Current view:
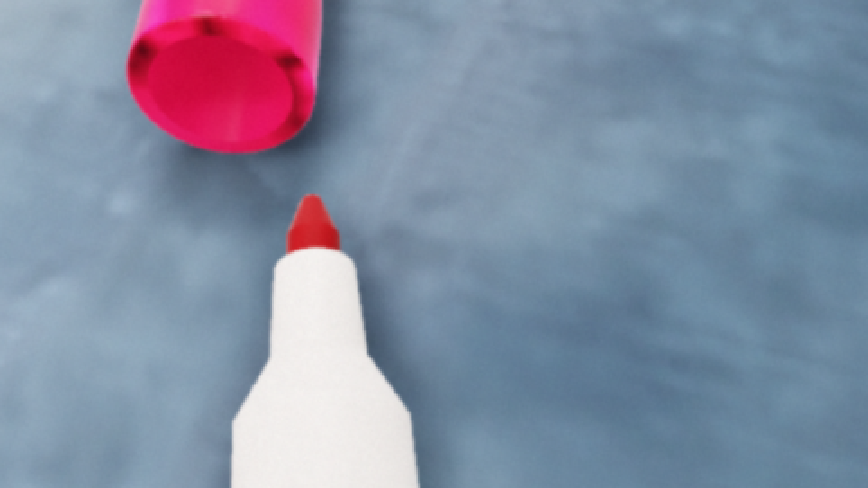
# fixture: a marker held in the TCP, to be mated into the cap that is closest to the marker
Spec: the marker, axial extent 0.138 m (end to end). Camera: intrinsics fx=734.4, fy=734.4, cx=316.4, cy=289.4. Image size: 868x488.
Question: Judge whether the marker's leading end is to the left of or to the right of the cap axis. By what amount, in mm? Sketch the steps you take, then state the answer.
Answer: Leading end at x=311, y=199, cap at x=220, y=93
Gap along the axis ≈ 9.9 mm
Pushed straight in, it lands at x=319, y=112
Its miss has a component of 99.9 px to the right
Scale that way ≈ 11.18 px/mm
Offset = 99.9 / 11.18 = 8.9 mm
Answer: 8.9 mm right
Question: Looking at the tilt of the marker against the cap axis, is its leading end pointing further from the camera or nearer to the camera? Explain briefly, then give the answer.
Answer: Leading end at x=311, y=199
20 mm back along its center line: x=321, y=425
If it were straight, that would be at x=291, y=427
The difference has a component of 4.1 px nearer to the camera
At about 5.01 px/mm, that's 4.1 / 5.01 = 0.8 mm
Its tail end leans asin(0.8 / 20) = 2° that way, so its leading end points further from the camera
Answer: Further
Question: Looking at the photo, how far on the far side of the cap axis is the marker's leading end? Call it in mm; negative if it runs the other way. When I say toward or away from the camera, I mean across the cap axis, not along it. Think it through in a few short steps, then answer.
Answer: Leading end at x=311, y=199, cap at x=220, y=93
Gap along the axis ≈ 9.9 mm
Pushed straight in, it lands at x=319, y=112
Its miss has a component of 3.4 px further from the camera
Scale that way ≈ 7.9 px/mm
Offset = 3.4 / 7.9 = 0.4 mm
Answer: +0.4
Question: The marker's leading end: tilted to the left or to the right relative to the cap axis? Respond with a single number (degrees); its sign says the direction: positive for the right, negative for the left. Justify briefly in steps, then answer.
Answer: Leading end at x=311, y=199
20 mm back along its center line: x=321, y=425
If it were straight, that would be at x=291, y=427
The difference has a component of 29.3 px to the right
At about 14.17 px/mm, that's 29.3 / 14.17 = 2.1 mm
Its tail end leans asin(2.1 / 20) = 6° that way, so its leading end points to the left
Answer: -6
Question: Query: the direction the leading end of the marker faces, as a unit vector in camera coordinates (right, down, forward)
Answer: [-0.04, -0.85, 0.52]
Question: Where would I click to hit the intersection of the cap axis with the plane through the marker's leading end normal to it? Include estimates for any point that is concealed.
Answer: x=204, y=180
